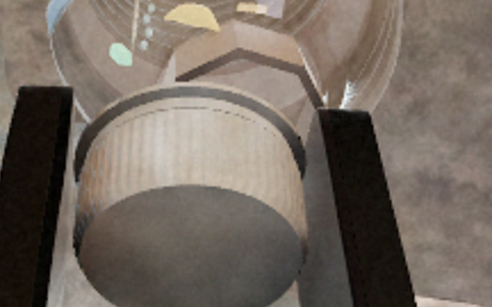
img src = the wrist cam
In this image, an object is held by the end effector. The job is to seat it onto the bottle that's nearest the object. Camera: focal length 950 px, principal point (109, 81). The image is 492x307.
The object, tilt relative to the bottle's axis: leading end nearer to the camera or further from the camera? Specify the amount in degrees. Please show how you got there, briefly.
If it were straight, the object would be seen about 28° from end-on
It's seen about 46° from end-on
Its back end leans 46 - 28 = 18° further from the camera, so its leading end points nearer to the camera
So: 18 degrees nearer
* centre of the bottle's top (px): (243, 130)
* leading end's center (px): (188, 166)
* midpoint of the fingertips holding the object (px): (189, 146)
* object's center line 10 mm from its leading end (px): (189, 224)
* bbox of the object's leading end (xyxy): [74, 80, 306, 241]
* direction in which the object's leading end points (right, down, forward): [0.05, -0.65, 0.75]
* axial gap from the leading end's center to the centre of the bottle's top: 7.1 mm
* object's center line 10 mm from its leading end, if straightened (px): (191, 204)
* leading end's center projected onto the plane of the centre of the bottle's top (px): (187, 143)
